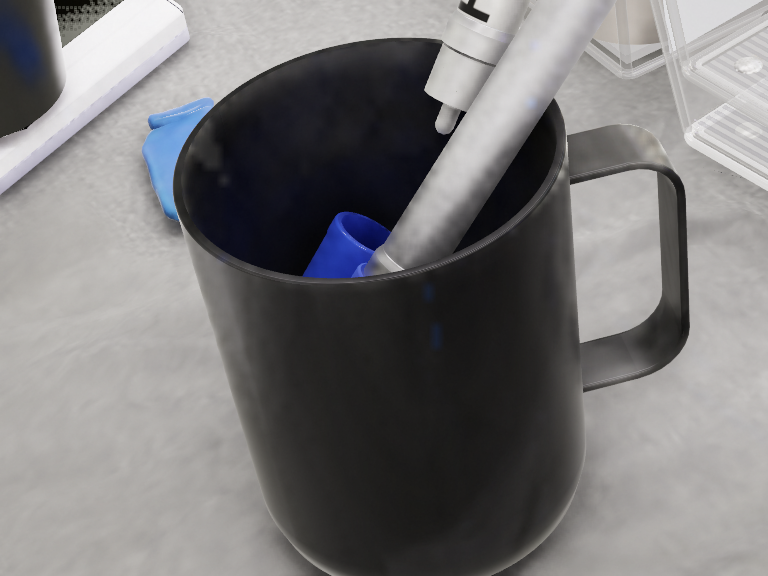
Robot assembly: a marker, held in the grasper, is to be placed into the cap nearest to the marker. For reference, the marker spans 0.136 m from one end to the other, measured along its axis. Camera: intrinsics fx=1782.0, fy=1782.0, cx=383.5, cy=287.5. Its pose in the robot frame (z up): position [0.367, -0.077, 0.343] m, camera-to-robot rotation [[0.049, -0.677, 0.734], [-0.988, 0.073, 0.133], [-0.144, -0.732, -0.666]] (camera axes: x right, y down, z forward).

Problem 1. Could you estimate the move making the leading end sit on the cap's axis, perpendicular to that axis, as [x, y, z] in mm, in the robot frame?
[7.4, 0.6, -2.0]

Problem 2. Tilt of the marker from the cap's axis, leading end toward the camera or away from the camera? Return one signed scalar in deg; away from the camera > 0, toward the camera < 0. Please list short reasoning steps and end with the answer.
If it were straight, the marker would be seen about 72° from end-on
It's seen about 79° from end-on
Its back end leans 79 - 72 = 7° away from the camera, so its leading end points toward the camera
=> -7

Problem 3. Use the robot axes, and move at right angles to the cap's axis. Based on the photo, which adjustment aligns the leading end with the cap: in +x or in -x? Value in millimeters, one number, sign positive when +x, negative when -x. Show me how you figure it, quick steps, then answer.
Move right ≈ -1.6 mm, along [-0.30, -0.80, -0.52]
Move away from the camera ≈ 7.5 mm, along [0.92, -0.09, -0.38]
x: -1.6 × -0.3 + 7.5 × 0.92 = 7.4 mm
=> 7.4

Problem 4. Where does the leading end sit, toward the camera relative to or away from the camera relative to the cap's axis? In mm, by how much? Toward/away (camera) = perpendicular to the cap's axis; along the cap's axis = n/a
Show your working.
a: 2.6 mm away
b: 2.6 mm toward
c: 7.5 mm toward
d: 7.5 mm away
Leading end at (441, 133), cap at (370, 234)
Gap along the axis ≈ 31.5 mm
Pushed straight in, it lands at (370, 249)
Its miss has a component of 12.8 px toward the camera
Scale that way ≈ 1.71 px/mm
Offset = 12.8 / 1.71 = 7.5 mm
=> c

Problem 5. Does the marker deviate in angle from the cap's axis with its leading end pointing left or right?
right

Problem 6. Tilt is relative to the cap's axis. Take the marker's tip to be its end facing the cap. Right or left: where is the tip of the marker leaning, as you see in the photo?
right

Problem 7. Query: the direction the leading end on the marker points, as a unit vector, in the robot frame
[-0.41, 0.46, -0.78]

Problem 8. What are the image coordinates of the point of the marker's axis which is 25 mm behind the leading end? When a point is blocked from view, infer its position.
(485, 25)

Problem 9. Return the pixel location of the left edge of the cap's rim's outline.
(341, 217)

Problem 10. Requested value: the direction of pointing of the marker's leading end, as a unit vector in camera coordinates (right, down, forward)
[-0.37, 0.89, 0.28]

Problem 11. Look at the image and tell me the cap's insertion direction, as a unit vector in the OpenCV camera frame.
[-0.48, 0.78, 0.40]

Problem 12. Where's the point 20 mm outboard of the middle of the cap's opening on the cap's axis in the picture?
(414, 163)

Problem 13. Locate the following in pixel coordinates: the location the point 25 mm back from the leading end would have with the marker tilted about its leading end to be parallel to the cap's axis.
(500, 36)
